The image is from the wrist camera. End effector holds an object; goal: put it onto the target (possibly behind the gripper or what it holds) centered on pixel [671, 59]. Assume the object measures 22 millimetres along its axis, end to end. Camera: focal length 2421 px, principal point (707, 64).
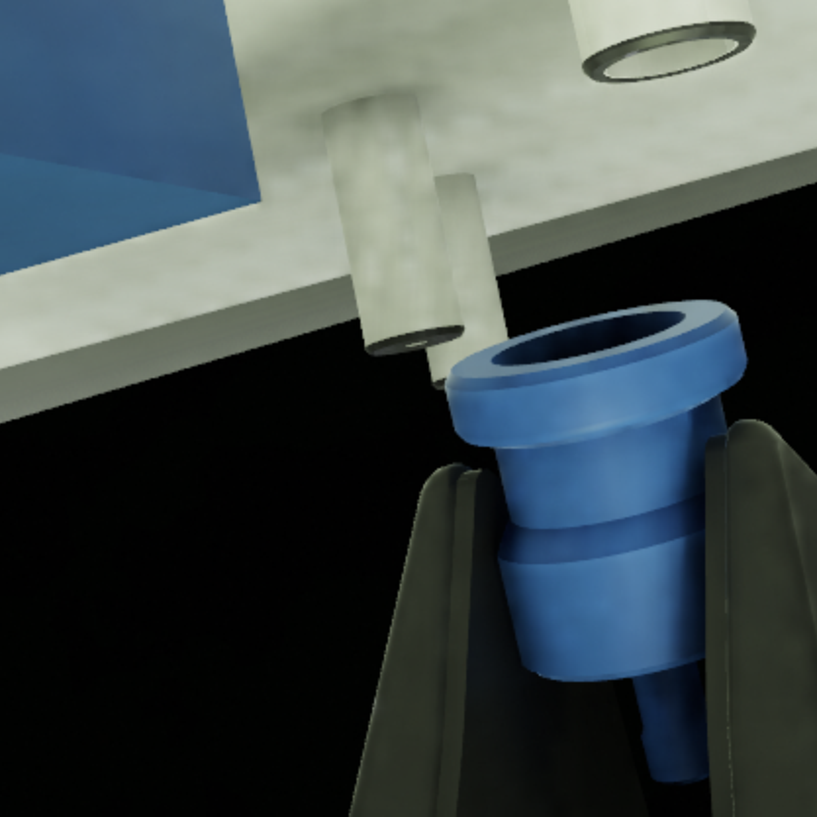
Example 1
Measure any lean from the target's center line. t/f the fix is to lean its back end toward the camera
true

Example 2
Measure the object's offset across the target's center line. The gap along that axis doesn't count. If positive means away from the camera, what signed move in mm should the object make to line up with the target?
-6 mm

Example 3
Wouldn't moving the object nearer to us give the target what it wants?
Yes

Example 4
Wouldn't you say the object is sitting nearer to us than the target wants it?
No

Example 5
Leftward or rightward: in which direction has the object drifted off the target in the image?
Leftward

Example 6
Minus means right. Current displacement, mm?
7 mm
